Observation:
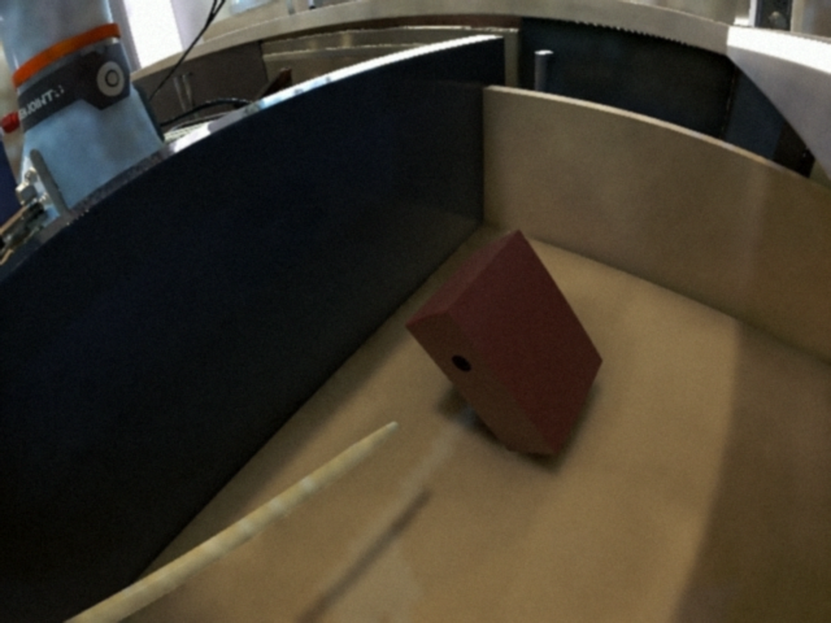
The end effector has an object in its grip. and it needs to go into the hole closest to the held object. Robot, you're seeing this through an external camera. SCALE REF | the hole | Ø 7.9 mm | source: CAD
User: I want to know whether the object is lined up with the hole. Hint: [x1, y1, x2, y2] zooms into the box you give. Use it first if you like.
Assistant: [330, 300, 530, 500]
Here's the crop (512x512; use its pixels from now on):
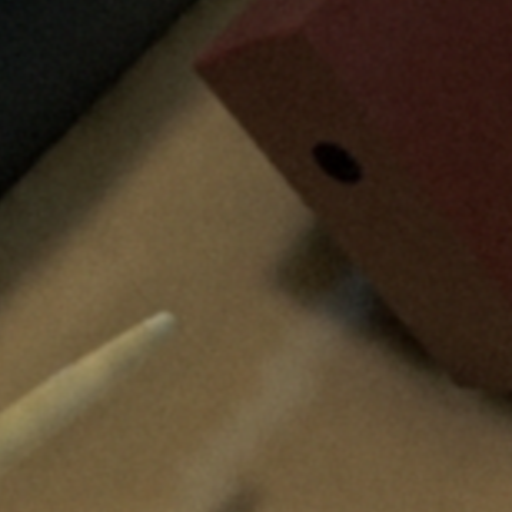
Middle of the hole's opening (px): (336,163)
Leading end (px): (171,318)
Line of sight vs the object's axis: 61°
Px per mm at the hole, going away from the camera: 3.7
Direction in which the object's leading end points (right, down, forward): [0.67, -0.37, 0.64]
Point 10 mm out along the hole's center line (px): (296,214)
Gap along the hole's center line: 32 mm
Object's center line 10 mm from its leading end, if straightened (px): (120,379)
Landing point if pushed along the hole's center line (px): (318,141)

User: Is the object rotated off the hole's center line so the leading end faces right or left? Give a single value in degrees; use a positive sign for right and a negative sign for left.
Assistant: 11

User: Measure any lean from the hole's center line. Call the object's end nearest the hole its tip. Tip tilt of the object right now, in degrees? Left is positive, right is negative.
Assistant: -11°

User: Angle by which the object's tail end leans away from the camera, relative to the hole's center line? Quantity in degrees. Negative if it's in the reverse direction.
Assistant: -12

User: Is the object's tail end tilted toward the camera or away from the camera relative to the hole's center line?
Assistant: Toward

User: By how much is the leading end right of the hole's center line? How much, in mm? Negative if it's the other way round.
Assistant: -4

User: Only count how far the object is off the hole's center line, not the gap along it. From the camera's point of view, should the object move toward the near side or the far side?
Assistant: Toward the far side.

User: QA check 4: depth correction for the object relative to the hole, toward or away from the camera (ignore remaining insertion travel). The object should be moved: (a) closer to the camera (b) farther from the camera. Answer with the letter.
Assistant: b
